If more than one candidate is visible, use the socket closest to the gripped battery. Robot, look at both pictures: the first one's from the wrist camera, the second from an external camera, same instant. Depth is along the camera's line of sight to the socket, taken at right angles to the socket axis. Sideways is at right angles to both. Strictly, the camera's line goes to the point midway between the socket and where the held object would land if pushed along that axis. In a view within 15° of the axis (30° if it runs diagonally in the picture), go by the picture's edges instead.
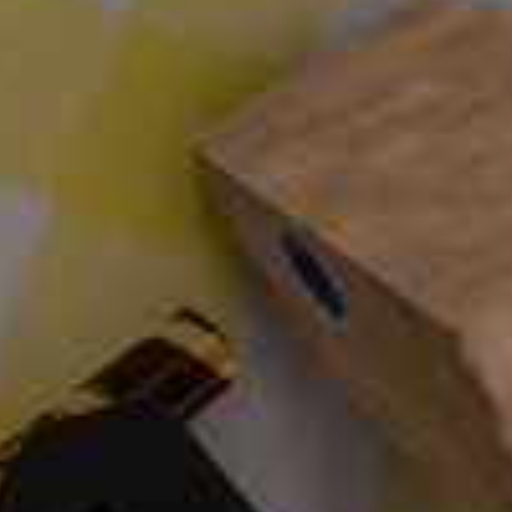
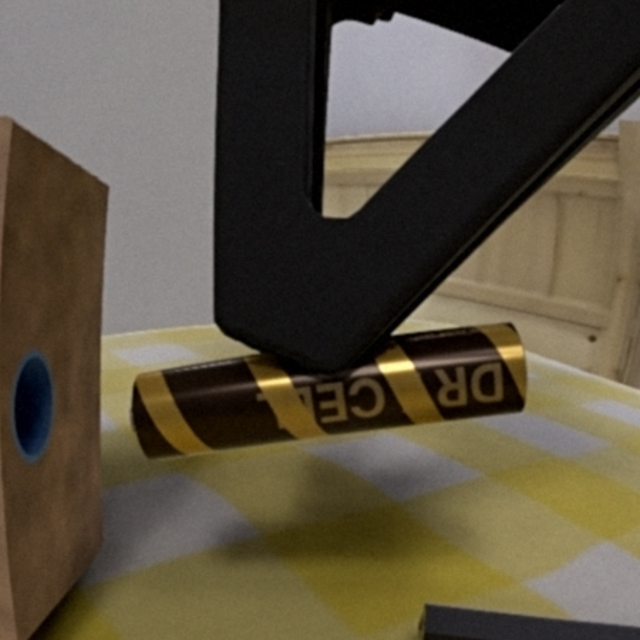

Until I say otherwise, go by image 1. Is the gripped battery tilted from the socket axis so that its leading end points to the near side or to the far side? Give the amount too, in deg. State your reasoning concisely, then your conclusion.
If it were straight, the gripped battery would be seen about 84° from end-on
It's seen about 72° from end-on
Its tail end leans 84 - 72 = 12° to the near side, so its leading end points to the far side
Final answer: 12 degrees to the far side
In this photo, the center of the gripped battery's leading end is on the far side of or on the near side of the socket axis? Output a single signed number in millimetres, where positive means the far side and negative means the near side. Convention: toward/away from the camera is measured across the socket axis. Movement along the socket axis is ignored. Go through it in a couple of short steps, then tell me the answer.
Image 1: leading end at (220, 336), socket at (311, 274)
Image 2: leading end at (135, 419), socket at (34, 406)
Let g be the gap along the axis, d the offset away from image 1's camera, and s the offset downward in image 1
s ≈ -0.1 mm
In image 1 it looks 12.6 mm out along the axis: 0.98 g + 0.21 d = 12.6
In image 2 it looks 1.2 mm across the axis (down is positive): 0.74 d - 0.67 s = 1.2
Solving: g = 12.5 mm, d = 1.5 mm
Final answer: 1.5
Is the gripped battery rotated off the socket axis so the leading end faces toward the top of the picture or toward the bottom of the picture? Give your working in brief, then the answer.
Leading end at (220, 336)
10 mm back along its center line: (152, 389)
If it were straight, that would be at (147, 386)
The difference has a component of 4.8 px toward the bottom of the picture
At about 9.36 px/mm, that's 4.8 / 9.36 = 0.5 mm
Its tail end leans asin(0.5 / 10) = 3° that way, so its leading end points toward the top of the picture
Final answer: up
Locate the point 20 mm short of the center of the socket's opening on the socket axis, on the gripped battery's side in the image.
(167, 374)
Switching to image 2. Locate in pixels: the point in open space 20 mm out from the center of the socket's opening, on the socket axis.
(196, 410)
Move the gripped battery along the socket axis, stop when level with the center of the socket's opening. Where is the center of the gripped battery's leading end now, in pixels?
(37, 416)
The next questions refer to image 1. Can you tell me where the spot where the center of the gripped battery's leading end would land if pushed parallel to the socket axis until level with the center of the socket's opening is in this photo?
(308, 274)
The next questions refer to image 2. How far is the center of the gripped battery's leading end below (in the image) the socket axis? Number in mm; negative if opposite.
1.2
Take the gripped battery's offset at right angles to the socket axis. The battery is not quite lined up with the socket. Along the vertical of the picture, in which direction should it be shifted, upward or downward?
Upward
